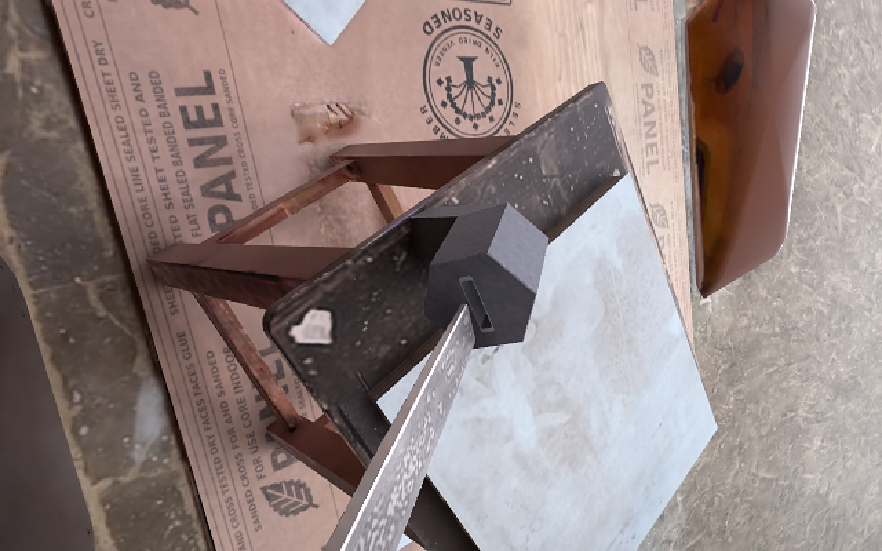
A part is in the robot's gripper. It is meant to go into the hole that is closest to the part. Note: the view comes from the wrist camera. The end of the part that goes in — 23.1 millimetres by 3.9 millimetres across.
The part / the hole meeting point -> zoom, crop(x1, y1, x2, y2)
crop(310, 230, 590, 510)
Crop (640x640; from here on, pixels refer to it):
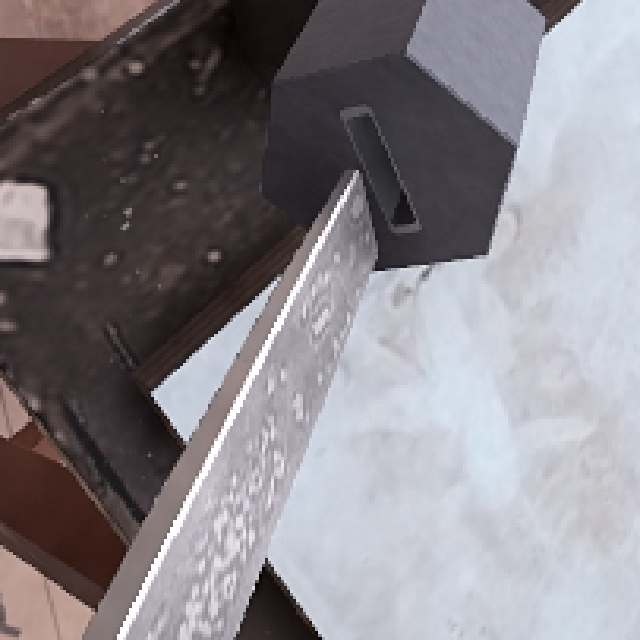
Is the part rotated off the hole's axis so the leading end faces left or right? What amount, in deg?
3 degrees right
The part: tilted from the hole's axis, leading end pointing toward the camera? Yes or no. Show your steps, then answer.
If it were straight, the part would be seen about 40° from end-on
It's seen about 44° from end-on
Its back end leans 44 - 40 = 4° away from the camera, so its leading end points toward the camera
Answer: Yes
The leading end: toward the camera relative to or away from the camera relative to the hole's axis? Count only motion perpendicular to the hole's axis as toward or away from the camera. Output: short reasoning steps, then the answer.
Leading end at [361, 212], hole at [381, 172]
Gap along the axis ≈ 5.2 mm
Pushed straight in, it lands at [368, 195]
Its miss has a component of 27.1 px away from the camera
Scale that way ≈ 4.29 px/mm
Offset = 27.1 / 4.29 = 6.3 mm
Answer: Away
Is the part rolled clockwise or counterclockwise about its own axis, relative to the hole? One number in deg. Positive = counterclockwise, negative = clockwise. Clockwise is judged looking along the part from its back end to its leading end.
-11
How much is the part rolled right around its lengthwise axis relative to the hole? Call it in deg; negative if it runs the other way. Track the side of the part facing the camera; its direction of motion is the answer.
11
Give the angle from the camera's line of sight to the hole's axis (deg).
38
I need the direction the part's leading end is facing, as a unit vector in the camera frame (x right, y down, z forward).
[0.33, -0.56, 0.76]
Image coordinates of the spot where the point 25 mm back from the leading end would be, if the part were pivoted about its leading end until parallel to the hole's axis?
[326, 304]
